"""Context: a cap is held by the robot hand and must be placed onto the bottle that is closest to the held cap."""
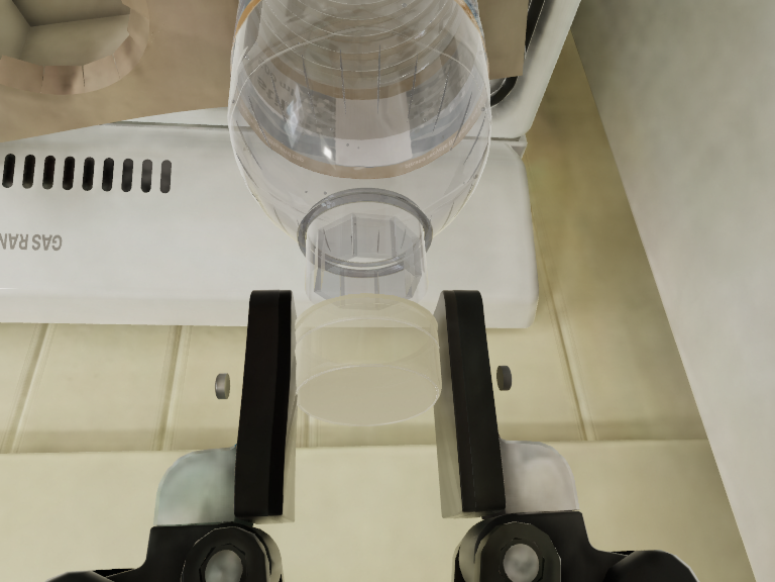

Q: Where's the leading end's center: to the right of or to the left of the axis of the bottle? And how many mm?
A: Left, 0.5 mm

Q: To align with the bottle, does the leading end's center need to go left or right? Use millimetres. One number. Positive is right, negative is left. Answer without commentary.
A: 0.5

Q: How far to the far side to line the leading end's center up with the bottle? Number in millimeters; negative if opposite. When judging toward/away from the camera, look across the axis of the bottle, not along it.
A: 0.7

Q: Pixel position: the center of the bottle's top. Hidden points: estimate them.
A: (366, 283)

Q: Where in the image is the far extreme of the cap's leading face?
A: (366, 368)

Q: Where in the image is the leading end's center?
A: (365, 334)

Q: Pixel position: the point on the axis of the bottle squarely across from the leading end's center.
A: (368, 335)

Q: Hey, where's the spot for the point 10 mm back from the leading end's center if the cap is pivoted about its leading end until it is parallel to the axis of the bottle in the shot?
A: (367, 383)

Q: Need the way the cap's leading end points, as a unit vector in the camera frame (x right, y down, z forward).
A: [-0.04, -0.82, 0.57]

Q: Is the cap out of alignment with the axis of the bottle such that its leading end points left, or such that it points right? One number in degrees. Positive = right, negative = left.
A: 0

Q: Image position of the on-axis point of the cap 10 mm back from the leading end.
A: (366, 382)

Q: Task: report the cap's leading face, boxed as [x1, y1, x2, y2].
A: [292, 293, 438, 367]

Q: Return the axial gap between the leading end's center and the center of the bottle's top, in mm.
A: 11.8 mm

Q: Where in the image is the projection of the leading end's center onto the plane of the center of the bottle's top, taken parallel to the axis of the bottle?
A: (364, 281)

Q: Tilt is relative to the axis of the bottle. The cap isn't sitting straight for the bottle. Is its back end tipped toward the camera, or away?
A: Toward

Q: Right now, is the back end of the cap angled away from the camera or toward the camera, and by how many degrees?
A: Toward the camera, 3 degrees
